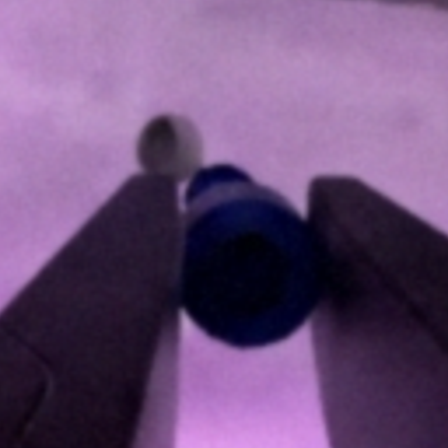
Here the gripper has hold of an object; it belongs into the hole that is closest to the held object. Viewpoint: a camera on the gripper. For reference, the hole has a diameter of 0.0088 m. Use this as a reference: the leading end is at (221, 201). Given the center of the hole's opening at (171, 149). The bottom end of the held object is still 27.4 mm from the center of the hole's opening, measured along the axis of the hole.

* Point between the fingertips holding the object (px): (229, 230)
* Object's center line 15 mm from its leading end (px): (233, 234)
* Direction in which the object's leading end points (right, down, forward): [0.00, -0.01, 1.00]
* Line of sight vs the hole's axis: 15.0°
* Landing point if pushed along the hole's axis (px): (160, 177)
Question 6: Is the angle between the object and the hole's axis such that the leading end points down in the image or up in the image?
Up
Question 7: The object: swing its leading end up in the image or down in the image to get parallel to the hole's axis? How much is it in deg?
5.6° down
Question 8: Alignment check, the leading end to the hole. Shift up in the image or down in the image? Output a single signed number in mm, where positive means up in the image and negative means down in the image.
4
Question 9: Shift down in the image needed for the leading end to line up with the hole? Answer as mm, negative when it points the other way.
-4
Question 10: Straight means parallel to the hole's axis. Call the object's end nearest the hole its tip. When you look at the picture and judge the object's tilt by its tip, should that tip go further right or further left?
The tip should go further left.
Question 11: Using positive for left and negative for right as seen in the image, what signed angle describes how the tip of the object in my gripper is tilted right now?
-12.4°
